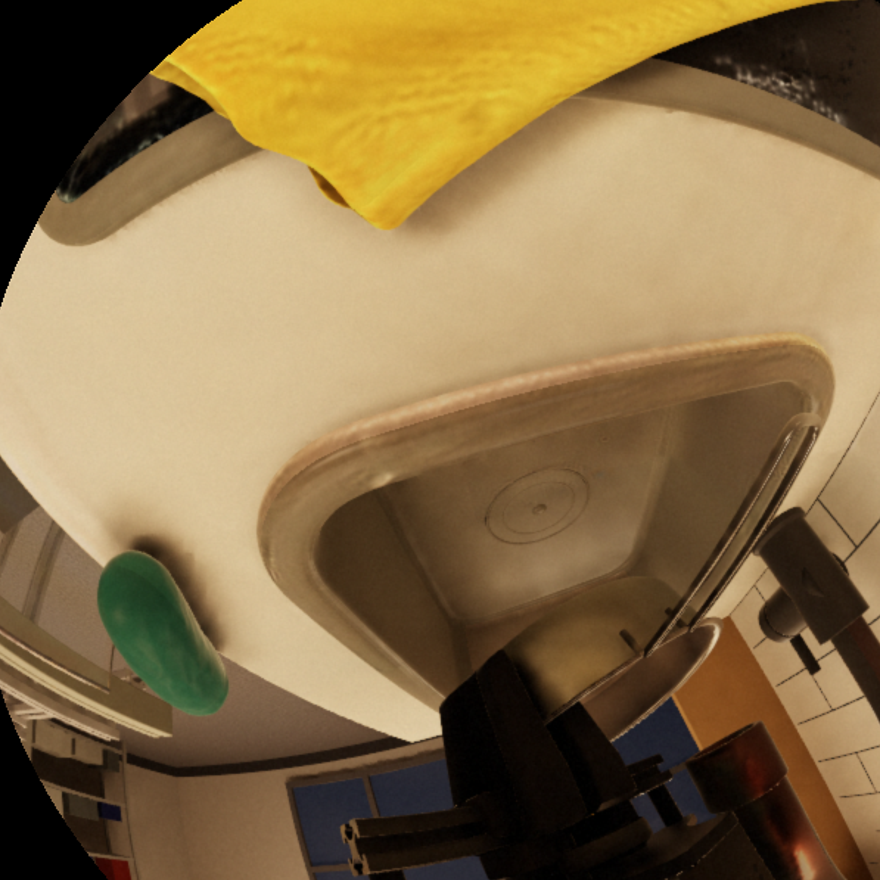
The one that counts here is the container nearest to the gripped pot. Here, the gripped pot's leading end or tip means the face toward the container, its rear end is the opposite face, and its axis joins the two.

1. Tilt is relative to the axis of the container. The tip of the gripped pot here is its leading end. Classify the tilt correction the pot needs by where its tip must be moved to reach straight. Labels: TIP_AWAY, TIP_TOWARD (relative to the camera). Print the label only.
TIP_TOWARD
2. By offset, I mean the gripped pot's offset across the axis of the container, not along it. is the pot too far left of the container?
yes
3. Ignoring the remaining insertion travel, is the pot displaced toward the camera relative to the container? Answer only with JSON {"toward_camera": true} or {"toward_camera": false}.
{"toward_camera": true}
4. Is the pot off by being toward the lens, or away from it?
Toward the lens, 19.6 mm.
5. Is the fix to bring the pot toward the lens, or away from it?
Away from the lens, 19.6 mm.
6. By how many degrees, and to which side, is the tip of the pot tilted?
11° to the left
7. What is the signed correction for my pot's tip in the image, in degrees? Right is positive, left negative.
11°
